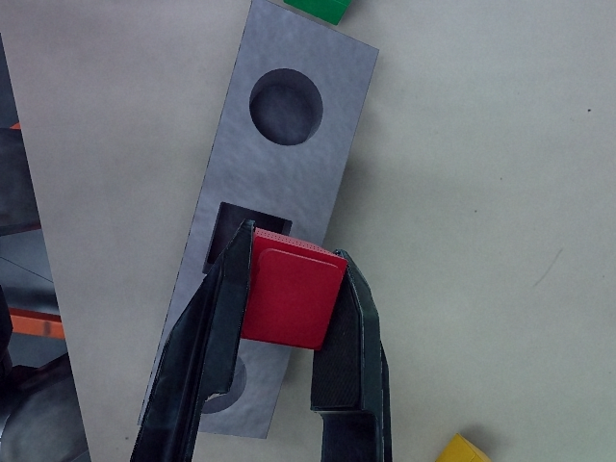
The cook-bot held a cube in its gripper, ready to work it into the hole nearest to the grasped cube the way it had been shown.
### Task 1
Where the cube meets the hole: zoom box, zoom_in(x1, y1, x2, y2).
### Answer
zoom_in(150, 160, 350, 360)
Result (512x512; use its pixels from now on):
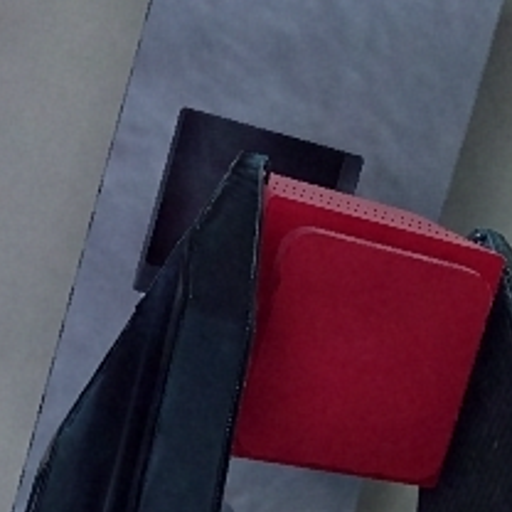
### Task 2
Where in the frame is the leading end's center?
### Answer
(301, 279)
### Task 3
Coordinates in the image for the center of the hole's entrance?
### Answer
(250, 222)
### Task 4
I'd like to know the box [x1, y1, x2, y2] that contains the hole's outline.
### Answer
[130, 105, 365, 331]
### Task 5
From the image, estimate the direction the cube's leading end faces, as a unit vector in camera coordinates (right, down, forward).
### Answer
[-0.30, -0.12, 0.95]
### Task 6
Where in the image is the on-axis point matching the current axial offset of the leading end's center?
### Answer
(252, 233)
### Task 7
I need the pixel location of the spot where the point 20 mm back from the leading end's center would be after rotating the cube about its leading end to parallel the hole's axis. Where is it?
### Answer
(314, 310)
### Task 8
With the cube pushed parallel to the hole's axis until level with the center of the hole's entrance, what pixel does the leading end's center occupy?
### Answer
(296, 265)
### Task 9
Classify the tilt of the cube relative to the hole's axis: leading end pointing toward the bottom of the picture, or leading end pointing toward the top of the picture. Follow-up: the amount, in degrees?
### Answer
Up, 1 degree
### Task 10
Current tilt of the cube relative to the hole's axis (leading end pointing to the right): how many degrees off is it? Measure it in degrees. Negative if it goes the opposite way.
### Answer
-6
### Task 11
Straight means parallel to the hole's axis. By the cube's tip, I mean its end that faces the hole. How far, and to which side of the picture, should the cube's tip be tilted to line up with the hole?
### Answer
6° to the right
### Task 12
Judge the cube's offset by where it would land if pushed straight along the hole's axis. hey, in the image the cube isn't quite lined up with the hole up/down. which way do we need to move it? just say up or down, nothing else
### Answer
up
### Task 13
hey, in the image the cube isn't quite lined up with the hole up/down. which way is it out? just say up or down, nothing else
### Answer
down
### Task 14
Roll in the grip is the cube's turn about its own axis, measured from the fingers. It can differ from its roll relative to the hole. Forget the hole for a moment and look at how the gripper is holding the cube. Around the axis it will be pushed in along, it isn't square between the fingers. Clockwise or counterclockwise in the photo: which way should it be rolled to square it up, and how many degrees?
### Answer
clockwise, 2 degrees
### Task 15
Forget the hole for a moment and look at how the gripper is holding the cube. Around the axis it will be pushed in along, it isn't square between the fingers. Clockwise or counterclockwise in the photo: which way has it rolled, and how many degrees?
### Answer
counterclockwise, 2 degrees
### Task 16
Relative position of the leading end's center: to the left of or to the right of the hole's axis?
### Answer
Right
